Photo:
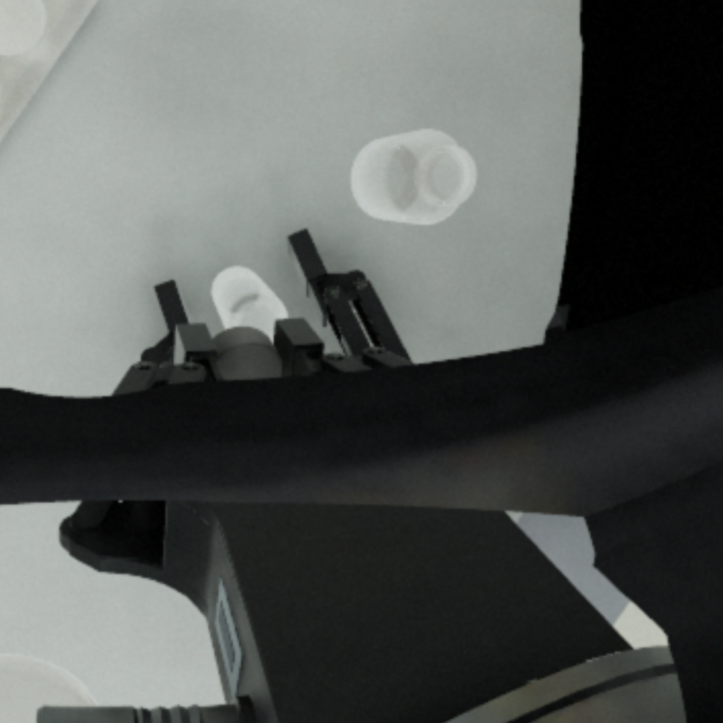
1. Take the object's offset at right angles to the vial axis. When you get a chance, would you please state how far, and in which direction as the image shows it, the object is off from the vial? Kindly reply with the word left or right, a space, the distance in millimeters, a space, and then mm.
left 9.9 mm

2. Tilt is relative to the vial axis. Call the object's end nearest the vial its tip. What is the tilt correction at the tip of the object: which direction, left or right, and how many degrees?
Right, 5.8°

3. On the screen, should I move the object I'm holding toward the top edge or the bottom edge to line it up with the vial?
top

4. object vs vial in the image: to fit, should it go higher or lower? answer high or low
high

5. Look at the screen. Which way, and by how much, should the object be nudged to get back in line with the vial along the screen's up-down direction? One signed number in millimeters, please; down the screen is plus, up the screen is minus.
-2.4 mm

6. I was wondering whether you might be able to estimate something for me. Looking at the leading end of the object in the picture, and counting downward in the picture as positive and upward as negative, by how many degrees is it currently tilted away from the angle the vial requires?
-12.6°
